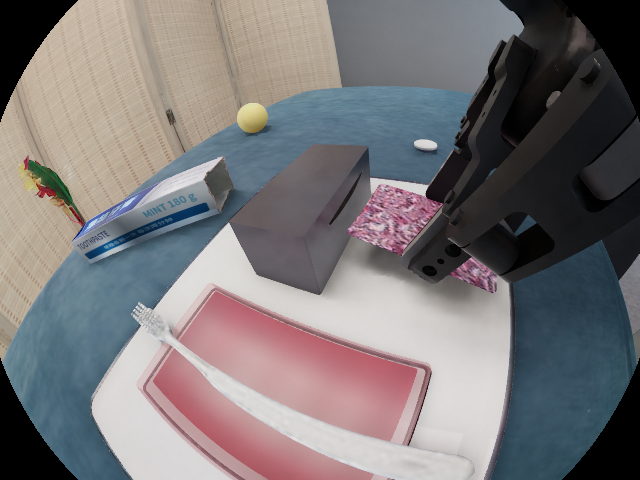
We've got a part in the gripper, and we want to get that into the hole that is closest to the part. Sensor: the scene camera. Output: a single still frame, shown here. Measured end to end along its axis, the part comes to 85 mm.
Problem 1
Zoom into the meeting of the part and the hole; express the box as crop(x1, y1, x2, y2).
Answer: crop(300, 150, 460, 310)
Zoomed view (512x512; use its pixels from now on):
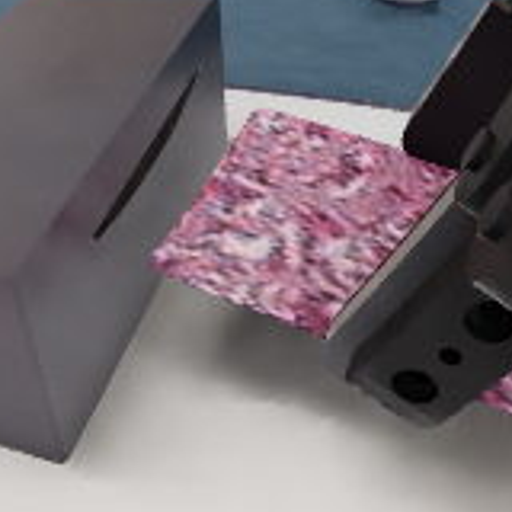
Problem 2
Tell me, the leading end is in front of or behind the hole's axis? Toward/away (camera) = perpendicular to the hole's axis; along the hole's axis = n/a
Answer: Behind
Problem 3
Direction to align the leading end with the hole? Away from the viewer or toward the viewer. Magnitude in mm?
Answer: Toward, 3 mm
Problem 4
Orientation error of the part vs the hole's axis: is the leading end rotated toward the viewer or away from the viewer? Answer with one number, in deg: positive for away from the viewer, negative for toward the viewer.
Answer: 0
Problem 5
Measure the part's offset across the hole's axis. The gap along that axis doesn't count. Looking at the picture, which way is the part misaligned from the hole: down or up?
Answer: Down
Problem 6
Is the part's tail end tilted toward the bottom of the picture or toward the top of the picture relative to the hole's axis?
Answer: Down
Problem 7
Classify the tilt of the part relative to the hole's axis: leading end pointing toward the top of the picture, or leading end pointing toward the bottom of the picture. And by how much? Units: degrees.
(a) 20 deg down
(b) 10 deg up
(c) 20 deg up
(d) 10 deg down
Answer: b
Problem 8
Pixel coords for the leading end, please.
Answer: (206, 179)
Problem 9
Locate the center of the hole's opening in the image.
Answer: (155, 149)
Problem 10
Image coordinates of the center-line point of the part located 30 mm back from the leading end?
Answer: (360, 231)
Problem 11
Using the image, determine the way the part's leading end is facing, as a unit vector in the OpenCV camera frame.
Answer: [-0.86, -0.34, 0.37]
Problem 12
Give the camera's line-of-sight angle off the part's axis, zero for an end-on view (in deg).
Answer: 76 deg
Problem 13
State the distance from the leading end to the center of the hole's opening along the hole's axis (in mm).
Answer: 10 mm
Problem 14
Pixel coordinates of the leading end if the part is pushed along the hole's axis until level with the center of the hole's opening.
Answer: (157, 172)
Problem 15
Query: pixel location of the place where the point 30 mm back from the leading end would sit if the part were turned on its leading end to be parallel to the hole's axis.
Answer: (366, 204)
